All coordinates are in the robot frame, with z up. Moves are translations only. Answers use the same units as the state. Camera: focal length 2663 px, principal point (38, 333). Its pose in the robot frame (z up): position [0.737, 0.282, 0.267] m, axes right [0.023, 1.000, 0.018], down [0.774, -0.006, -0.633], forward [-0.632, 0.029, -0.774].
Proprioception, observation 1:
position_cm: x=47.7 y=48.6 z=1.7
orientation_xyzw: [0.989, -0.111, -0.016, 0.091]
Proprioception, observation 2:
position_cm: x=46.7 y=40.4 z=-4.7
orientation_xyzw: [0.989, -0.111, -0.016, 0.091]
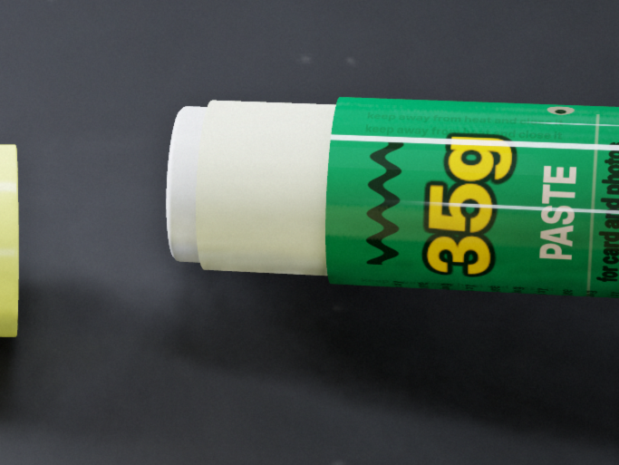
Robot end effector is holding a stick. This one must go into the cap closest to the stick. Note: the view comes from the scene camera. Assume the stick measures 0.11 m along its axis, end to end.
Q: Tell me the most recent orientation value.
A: [0.989, -0.111, -0.016, 0.091]
